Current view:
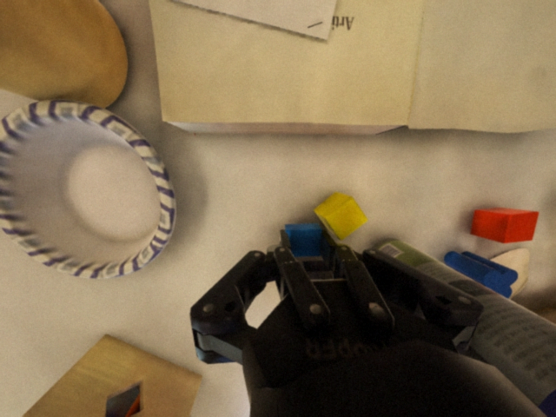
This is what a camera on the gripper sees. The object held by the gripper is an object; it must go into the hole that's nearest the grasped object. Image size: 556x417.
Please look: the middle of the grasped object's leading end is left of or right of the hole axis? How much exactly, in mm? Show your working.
Leading end at (302, 252), hole at (322, 265)
Gap along the axis ≈ 11.5 mm
Pushed straight in, it lands at (302, 262)
Its miss has a component of 20.8 px left
Scale that way ≈ 0.99 px/mm
Offset = 20.8 / 0.99 = 21.0 mm
So: Left, 21.0 mm
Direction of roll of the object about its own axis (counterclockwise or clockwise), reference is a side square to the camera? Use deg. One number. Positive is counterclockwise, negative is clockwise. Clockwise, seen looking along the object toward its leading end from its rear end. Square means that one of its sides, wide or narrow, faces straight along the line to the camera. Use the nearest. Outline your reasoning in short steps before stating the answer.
Across its leading end, its midline runs from (285, 253) to (318, 252)
Square to the camera, that would run from (285, 251) to (319, 253)
So it's rolled about 9° counterclockwise
So: 9
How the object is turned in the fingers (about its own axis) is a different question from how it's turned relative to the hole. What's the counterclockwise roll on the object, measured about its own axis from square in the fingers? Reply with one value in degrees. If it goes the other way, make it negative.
-2
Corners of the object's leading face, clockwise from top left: (284, 249), (317, 248), (320, 256), (285, 257)
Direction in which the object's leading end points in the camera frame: [0.03, 0.96, 0.28]
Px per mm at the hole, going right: 1.0
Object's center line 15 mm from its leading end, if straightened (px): (302, 239)
